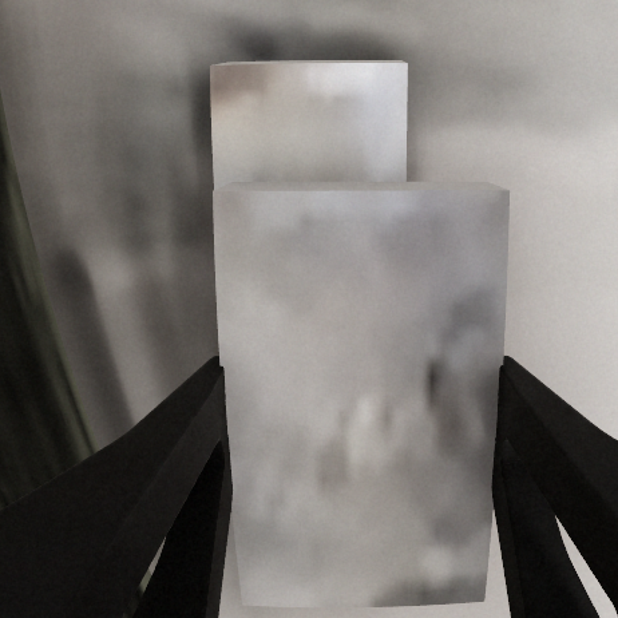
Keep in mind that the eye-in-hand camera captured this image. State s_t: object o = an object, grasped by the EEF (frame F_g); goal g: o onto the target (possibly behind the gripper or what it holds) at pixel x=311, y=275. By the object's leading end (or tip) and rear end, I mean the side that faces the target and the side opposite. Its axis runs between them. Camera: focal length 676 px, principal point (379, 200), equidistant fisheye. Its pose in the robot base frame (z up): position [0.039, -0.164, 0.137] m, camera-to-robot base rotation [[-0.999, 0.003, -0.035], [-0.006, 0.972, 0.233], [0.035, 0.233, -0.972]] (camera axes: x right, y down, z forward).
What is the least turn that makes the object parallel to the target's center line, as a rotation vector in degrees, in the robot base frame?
[-7, 0, 0]
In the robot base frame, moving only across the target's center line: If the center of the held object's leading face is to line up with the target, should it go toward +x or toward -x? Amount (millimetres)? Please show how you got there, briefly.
Move to the right ≈ -10.5 mm, along [-1.00, 0.07, 0.00]
Move away from the viewer ≈ -19.1 mm, along [0.07, 1.00, 0.00]
x: -10.5 × -1.0 + -19.1 × 0.07 = 9.2 mm
Answer: +x, 9.2 mm
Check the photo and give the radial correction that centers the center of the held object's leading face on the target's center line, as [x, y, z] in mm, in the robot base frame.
[9.1, -19.8, 0.0]
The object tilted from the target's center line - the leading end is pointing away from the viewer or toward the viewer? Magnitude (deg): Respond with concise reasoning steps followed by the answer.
If it were straight, the object would be seen about 29° from end-on
It's seen about 22° from end-on
Its rear end leans 29 - 22 = 7° toward the viewer, so its leading end points away from the viewer
Answer: Away, 7°
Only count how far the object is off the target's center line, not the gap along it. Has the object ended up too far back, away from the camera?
Yes
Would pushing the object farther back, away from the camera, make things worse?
Yes
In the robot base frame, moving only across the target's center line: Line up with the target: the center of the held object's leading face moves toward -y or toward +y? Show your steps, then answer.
Move to the right ≈ -10.5 mm, along [-1.00, 0.07, 0.00]
Move away from the viewer ≈ -19.1 mm, along [0.07, 1.00, 0.00]
y: -10.5 × 0.07 + -19.1 × 1.0 = -19.8 mm
Answer: -y
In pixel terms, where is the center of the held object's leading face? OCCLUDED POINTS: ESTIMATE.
(360, 388)
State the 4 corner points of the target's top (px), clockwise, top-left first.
(207, 63), (409, 61), (402, 449), (233, 448)
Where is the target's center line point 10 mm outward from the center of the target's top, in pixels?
(307, 294)
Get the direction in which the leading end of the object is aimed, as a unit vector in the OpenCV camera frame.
[-0.04, -0.11, 0.99]
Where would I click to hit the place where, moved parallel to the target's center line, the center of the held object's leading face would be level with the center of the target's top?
(360, 369)
